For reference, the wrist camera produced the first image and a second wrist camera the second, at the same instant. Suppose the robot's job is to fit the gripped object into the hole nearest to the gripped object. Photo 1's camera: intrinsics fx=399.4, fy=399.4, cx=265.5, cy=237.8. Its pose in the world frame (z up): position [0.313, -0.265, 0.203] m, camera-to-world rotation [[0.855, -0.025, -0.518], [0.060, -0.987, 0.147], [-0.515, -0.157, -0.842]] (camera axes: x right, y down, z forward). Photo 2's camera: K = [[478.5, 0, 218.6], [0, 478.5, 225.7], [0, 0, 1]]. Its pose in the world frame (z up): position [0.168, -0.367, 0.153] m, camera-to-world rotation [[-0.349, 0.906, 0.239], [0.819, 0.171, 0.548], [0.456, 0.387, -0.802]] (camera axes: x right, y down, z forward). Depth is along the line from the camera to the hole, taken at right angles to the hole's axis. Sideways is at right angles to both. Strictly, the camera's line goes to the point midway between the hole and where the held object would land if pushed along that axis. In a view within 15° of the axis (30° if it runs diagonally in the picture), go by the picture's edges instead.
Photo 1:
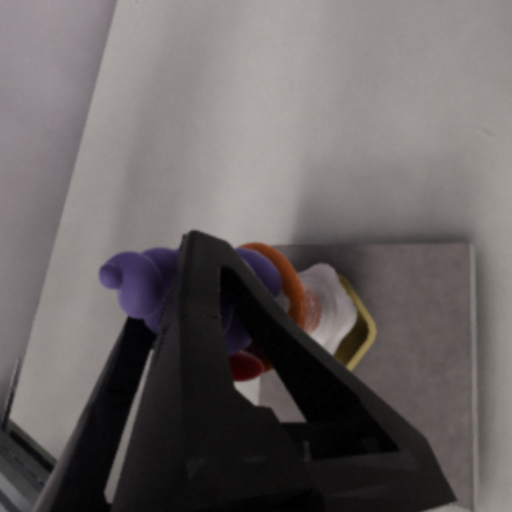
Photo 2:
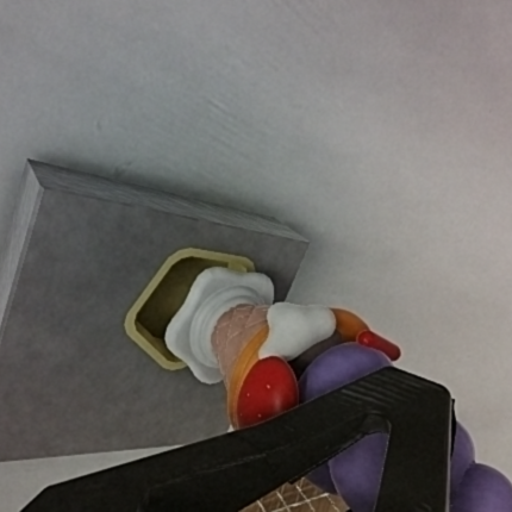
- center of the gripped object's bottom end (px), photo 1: x=315, y=311
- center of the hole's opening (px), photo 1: x=321, y=326
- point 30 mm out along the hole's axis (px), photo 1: x=292, y=328
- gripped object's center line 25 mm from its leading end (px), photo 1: x=280, y=310
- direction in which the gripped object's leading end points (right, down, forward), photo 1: [0.66, 0.15, 0.74]
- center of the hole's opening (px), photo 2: x=196, y=309
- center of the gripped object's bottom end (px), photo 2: x=222, y=321
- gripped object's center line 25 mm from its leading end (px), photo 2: x=265, y=353
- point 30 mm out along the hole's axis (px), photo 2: x=238, y=361
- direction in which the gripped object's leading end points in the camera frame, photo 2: [-0.51, -0.22, 0.83]
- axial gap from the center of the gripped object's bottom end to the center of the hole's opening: 8 mm
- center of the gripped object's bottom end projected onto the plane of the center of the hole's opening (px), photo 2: x=212, y=310
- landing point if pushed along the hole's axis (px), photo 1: x=321, y=311
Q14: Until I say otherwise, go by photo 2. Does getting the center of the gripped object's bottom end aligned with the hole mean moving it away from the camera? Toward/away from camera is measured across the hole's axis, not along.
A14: no
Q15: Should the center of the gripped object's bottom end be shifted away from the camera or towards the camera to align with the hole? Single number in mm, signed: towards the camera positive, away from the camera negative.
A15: 5
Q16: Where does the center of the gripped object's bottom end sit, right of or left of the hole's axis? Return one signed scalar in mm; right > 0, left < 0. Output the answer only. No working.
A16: 4
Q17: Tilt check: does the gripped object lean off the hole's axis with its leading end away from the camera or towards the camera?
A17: away
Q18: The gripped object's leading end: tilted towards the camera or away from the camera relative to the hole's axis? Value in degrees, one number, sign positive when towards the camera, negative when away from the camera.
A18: -6
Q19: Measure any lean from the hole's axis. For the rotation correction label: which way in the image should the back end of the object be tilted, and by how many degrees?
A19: Left, 8°
